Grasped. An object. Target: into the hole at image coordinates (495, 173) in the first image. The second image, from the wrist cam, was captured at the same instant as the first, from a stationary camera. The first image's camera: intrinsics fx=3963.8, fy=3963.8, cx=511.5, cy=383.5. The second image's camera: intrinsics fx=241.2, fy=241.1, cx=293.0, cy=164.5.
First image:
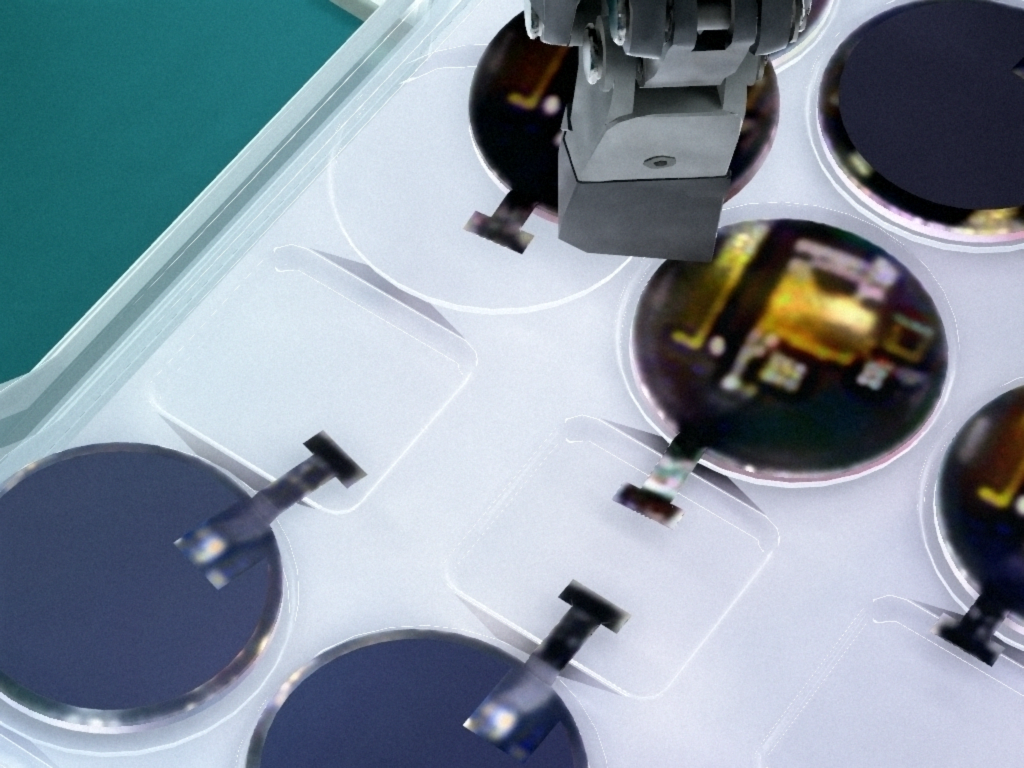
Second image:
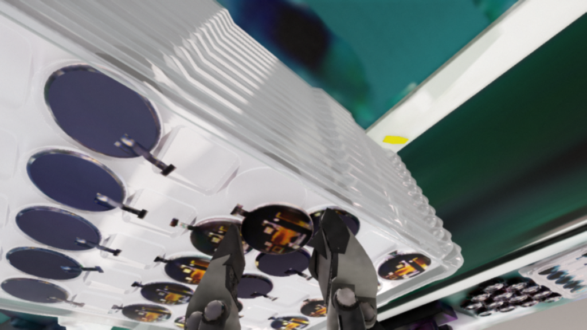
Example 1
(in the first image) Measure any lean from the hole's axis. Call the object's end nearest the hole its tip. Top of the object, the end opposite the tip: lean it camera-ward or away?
Away

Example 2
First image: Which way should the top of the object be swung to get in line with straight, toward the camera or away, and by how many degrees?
Away from the camera, 2°

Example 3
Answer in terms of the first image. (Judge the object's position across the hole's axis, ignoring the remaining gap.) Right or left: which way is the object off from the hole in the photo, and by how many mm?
Right, 18 mm

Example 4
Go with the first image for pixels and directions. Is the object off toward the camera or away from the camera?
away from the camera

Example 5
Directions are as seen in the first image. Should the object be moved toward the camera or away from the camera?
toward the camera

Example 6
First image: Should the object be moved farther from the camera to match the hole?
No

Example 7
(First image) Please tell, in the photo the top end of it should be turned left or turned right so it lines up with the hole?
right
